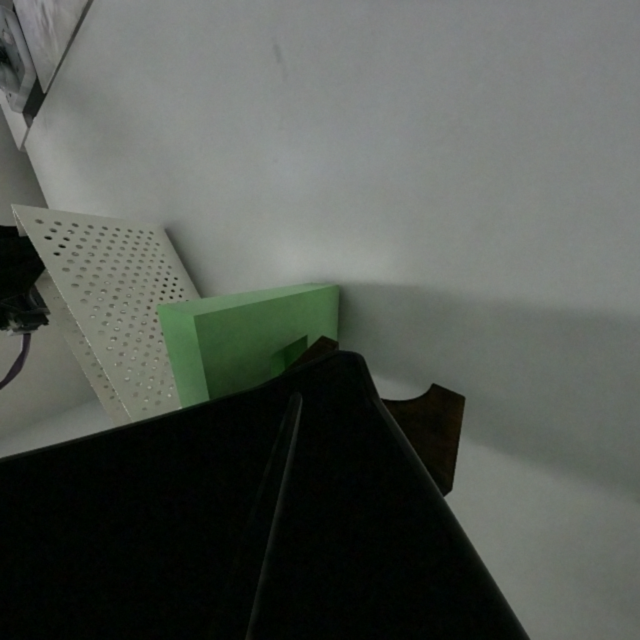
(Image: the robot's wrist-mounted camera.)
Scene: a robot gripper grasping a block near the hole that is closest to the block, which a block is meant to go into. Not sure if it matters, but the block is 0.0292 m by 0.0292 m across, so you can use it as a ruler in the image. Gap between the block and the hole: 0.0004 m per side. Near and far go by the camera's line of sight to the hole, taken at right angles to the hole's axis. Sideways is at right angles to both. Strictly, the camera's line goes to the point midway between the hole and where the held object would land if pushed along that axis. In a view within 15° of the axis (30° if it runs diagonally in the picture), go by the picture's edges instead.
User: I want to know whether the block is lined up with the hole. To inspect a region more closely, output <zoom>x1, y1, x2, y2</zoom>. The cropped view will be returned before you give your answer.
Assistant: <zoom>220, 250, 480, 510</zoom>
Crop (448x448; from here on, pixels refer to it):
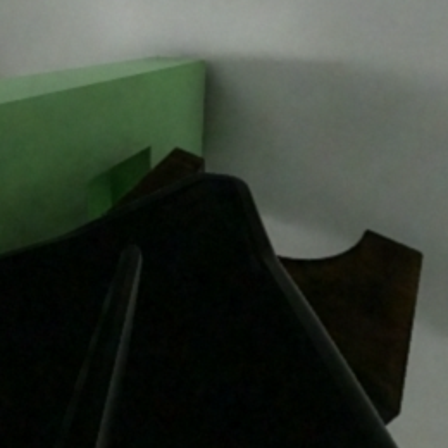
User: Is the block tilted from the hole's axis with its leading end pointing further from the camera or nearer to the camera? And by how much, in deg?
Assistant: 0°
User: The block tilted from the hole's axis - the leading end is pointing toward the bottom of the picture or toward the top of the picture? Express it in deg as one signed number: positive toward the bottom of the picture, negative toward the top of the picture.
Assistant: -9
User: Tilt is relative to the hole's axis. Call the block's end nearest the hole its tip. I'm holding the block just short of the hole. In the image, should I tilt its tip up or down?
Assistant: Down
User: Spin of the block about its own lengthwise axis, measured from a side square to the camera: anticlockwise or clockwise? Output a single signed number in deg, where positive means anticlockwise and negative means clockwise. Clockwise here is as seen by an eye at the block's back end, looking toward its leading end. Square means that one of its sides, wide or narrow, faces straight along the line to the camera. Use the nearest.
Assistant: -28
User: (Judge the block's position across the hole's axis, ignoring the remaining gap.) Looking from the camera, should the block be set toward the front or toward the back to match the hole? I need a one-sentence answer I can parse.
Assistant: It should be set toward the back.
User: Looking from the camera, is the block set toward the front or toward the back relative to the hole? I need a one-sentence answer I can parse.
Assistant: It is set toward the front.
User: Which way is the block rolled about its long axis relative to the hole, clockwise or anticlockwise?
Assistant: Anticlockwise
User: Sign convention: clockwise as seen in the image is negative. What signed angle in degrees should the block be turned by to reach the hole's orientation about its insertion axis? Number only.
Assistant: -18
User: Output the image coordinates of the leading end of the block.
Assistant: [149, 212]
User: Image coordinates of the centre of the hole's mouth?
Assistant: [124, 205]
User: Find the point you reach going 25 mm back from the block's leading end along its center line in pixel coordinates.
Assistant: [226, 259]
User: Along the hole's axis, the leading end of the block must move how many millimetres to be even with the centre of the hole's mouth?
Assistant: 11.2 mm
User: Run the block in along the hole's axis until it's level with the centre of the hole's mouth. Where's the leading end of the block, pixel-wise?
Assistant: [118, 201]
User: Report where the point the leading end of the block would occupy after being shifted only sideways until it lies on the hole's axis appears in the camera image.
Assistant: [154, 216]
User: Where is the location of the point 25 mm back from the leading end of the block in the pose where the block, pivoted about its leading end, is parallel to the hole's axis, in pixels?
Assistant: [232, 242]
